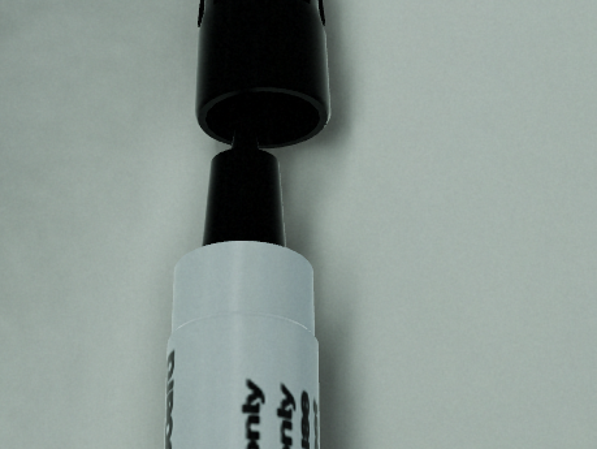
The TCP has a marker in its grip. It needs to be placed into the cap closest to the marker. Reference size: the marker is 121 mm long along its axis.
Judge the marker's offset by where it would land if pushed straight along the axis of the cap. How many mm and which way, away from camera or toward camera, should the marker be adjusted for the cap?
2.4 mm away from the camera.

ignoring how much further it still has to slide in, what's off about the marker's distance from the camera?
it's too close

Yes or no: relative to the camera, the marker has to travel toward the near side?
No

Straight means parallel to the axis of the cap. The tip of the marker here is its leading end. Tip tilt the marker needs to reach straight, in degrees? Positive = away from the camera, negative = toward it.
-3.5°

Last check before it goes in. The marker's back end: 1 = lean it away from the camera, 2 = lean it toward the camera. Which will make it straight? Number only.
1

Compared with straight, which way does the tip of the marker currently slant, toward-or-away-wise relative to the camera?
Away from the camera

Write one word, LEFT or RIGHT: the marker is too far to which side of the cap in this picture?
LEFT
